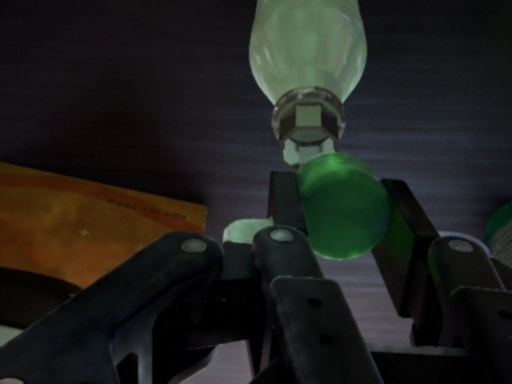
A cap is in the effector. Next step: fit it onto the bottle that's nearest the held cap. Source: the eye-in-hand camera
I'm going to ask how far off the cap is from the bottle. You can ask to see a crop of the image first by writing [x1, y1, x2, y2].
[240, 90, 440, 290]
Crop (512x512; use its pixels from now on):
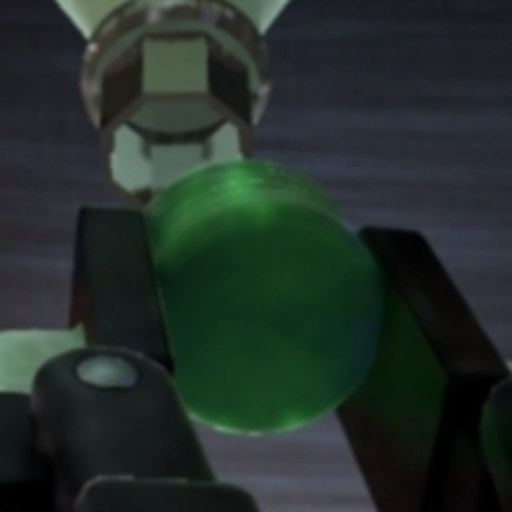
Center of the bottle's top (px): (176, 156)
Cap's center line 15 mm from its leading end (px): (259, 314)
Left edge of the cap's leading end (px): (121, 276)
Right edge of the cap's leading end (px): (347, 257)
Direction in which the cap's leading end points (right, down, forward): [-0.05, -0.32, 0.95]
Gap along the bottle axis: 0.026 m
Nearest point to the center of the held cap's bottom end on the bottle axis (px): (178, 287)
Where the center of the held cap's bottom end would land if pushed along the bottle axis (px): (227, 136)
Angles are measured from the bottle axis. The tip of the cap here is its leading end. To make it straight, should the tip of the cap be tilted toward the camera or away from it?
The tip should be tilted 20° toward the camera.
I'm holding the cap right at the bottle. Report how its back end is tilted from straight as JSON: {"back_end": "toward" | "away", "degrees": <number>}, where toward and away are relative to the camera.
{"back_end": "toward", "degrees": 20}
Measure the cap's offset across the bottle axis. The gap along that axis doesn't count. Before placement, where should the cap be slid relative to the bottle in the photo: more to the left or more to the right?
It should be slid more to the left.
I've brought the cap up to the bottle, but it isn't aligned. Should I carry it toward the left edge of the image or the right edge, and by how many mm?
The left edge, 6 mm
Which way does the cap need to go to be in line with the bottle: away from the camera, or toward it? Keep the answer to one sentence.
It needs to go away from the camera.
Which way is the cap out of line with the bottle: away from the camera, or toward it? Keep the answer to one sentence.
It is out of line toward the camera.
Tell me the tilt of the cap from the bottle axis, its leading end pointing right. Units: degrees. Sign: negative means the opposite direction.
-8
